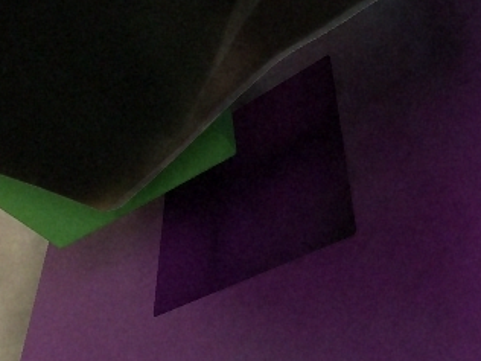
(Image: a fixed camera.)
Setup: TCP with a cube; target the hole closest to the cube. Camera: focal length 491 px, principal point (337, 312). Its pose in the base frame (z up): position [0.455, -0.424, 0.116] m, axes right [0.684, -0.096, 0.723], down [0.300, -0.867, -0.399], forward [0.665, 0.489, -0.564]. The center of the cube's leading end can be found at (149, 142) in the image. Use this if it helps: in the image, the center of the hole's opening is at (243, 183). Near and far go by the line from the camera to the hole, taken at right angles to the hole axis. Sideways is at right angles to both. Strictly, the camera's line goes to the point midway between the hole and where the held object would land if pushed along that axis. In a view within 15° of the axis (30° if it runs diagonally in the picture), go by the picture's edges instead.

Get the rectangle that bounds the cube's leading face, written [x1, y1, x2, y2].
[60, 44, 239, 256]
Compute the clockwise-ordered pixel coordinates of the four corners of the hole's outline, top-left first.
(169, 150), (329, 49), (356, 232), (151, 323)
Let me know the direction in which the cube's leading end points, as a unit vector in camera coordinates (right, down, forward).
[0.42, 0.49, 0.77]
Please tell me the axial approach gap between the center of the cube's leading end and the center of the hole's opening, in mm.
6.3 mm
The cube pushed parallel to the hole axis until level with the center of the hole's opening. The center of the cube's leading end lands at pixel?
(177, 164)
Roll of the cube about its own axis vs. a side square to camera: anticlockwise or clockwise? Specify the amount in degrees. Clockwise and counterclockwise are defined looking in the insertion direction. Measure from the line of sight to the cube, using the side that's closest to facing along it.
Clockwise, 24.5°
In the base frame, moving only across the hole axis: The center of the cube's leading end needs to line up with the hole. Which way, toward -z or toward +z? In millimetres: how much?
+z, 15.0 mm
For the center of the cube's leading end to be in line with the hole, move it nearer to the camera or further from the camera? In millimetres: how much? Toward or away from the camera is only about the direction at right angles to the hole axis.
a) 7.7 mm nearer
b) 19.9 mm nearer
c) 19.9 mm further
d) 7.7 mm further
b
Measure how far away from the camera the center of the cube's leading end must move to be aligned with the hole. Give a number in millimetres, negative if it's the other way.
-19.9
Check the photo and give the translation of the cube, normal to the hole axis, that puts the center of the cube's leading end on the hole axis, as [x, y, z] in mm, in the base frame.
[3.4, -13.5, 15.0]
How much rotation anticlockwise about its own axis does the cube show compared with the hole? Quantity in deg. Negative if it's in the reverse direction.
9.0
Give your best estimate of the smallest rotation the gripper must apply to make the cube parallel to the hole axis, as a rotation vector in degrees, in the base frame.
[1, -6, 5]
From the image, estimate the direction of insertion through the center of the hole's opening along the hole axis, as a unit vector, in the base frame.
[0.97, 0.00, -0.22]
